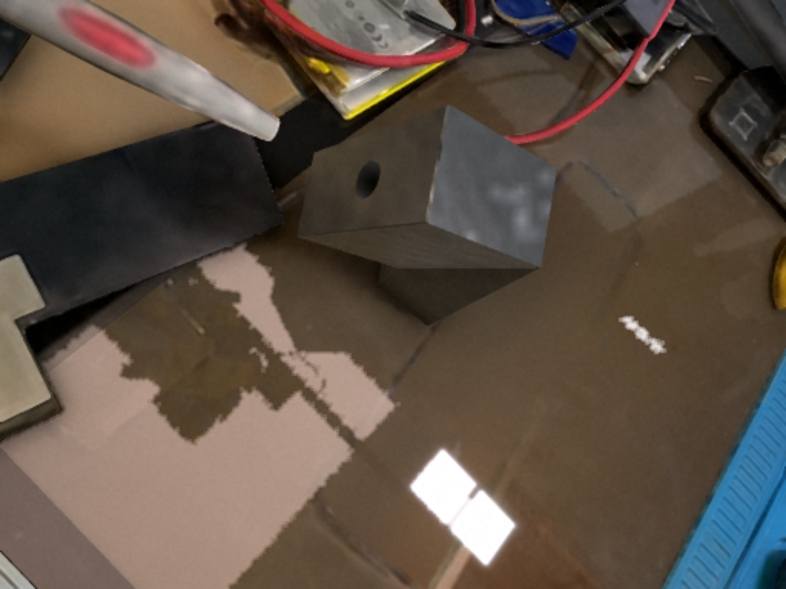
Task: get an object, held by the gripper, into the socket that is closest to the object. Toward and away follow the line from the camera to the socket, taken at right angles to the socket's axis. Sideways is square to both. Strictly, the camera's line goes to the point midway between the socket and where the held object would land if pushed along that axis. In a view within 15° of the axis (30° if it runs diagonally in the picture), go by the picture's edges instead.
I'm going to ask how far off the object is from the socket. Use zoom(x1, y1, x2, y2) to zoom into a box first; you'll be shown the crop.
zoom(120, 20, 470, 370)
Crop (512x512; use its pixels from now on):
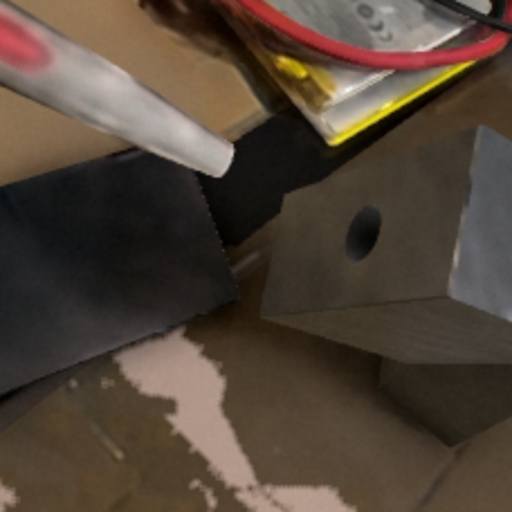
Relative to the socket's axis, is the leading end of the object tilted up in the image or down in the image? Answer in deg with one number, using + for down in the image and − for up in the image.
4
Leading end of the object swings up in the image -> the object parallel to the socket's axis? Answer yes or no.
yes
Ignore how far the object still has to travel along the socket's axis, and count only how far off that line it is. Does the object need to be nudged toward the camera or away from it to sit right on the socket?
Toward it
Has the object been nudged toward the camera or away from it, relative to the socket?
Away from it
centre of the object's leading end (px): (224, 161)
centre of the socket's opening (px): (362, 233)
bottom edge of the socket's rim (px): (351, 261)
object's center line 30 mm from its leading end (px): (39, 63)
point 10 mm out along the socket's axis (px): (317, 214)
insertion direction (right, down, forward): [0.77, 0.21, 0.60]
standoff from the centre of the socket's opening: 27.6 mm
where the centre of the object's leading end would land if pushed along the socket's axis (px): (357, 218)
